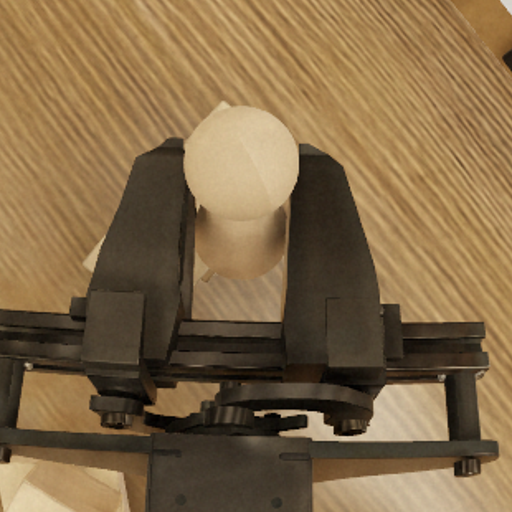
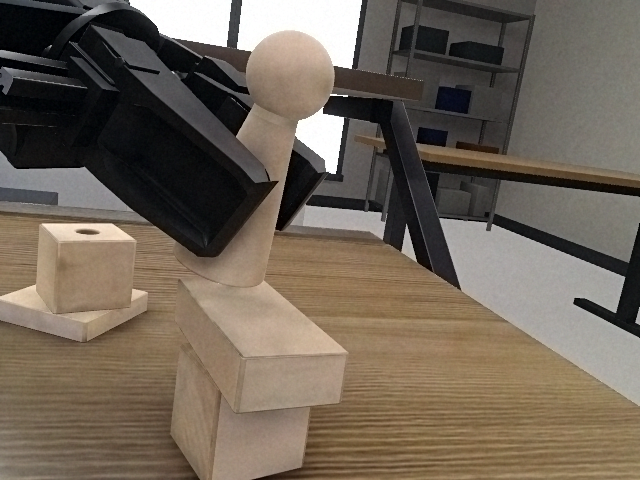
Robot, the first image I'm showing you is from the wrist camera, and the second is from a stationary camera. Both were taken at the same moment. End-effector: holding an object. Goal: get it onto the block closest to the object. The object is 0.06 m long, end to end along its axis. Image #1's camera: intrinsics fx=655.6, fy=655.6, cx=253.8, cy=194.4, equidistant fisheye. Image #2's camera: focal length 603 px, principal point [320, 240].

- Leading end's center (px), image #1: [241, 232]
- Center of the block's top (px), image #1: [188, 214]
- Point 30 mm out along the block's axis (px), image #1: [179, 213]
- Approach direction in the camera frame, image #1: [-0.03, 0.04, 1.00]
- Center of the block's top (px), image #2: [253, 310]
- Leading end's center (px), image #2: [218, 263]
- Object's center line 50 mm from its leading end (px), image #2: [290, 76]
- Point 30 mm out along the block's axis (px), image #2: [267, 205]
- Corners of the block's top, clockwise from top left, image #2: [176, 277], [260, 277], [351, 352], [243, 359]
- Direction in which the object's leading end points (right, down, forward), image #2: [-0.38, 0.88, 0.29]
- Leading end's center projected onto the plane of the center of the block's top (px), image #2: [212, 319]
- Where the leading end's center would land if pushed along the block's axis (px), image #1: [240, 231]
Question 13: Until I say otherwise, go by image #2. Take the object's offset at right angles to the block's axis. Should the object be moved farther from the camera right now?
Yes
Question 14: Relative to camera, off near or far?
Near
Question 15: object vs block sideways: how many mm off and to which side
11 mm, left
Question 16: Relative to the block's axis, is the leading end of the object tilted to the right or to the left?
Left
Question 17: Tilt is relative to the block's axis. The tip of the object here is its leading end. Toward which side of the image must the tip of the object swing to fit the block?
Right
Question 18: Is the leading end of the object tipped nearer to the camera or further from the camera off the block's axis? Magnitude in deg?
Further, 7°
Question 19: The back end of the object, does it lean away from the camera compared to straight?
No
